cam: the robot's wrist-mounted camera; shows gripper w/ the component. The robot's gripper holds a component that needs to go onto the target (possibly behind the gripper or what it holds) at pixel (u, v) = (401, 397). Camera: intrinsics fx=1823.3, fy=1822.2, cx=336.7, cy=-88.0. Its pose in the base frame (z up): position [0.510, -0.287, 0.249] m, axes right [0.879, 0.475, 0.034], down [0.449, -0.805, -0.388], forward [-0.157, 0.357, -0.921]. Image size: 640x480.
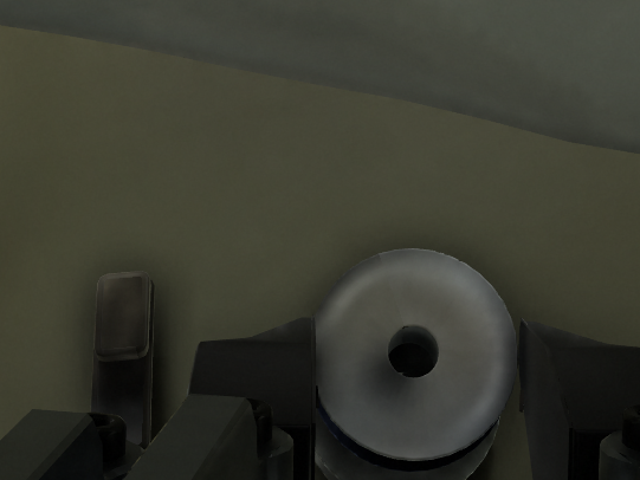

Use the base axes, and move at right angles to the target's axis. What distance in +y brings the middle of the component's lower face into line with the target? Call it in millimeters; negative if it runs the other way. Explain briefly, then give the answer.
Move right ≈ -0.9 mm, along [0.88, 0.48, 0.00]
Move down in the image ≈ 3.3 mm, along [0.48, -0.88, 0.00]
y: -0.9 × 0.48 + 3.3 × -0.88 = -3.3 mm
Final answer: -3.3

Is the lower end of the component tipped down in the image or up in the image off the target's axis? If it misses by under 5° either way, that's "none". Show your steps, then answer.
Lower end at (409, 368)
10 mm back along its center line: (413, 352)
If it were straight, that would be at (415, 355)
The difference has a component of 2.6 px up in the image
At about 8.31 px/mm, that's 2.6 / 8.31 = 0.3 mm
Its tail end leans asin(0.3 / 10) = 2° that way, so its lower end points down in the image
Final answer: none

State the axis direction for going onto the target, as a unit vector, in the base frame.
[0.00, 0.00, -1.00]

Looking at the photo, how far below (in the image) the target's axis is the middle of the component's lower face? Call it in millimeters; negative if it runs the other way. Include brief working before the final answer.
Lower end at (409, 368), target at (401, 397)
Gap along the axis ≈ 2.0 mm
Pushed straight on, it lands at (408, 370)
Its miss has a component of 26.7 px up in the image
Scale that way ≈ 8.0 px/mm
Offset = 26.7 / 8.0 = 3.3 mm
Final answer: -3.3

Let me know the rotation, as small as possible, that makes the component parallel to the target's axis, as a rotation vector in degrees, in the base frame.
[1, 2, 0]

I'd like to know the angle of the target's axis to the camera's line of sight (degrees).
9°

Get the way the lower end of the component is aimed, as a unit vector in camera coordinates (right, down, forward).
[-0.01, 0.42, 0.91]

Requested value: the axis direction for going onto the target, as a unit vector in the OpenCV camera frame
[-0.03, 0.39, 0.92]

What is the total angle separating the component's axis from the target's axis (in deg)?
2°
